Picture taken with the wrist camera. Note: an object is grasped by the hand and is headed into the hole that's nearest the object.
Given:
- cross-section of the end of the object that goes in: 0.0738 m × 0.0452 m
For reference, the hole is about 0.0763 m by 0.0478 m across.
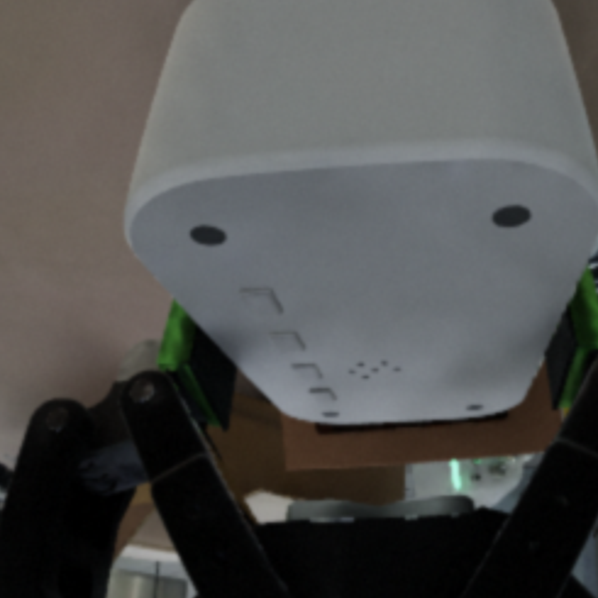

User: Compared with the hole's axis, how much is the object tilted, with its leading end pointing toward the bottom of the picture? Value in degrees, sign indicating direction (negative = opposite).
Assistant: 18

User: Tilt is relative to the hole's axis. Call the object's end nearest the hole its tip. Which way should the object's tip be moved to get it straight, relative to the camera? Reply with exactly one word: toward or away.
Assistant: toward

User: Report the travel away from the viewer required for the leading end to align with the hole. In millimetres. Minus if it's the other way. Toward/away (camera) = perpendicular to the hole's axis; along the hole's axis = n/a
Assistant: 6.9

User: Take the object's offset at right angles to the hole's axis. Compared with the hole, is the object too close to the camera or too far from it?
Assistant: Too close

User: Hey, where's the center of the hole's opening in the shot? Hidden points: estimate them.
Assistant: [402, 366]

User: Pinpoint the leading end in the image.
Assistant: [402, 357]

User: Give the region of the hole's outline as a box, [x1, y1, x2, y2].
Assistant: [306, 290, 508, 435]

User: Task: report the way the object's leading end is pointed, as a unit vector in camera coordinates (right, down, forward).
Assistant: [0.01, 0.41, 0.91]

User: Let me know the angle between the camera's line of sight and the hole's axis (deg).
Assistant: 17°

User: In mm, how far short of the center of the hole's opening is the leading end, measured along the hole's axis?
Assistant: Can't tell exactly at this size: roughly 3 to 27 mm. A closer look would settle it.

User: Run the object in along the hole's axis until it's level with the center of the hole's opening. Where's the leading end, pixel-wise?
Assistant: [420, 360]

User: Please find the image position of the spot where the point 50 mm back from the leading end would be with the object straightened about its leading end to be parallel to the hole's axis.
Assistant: [347, 348]
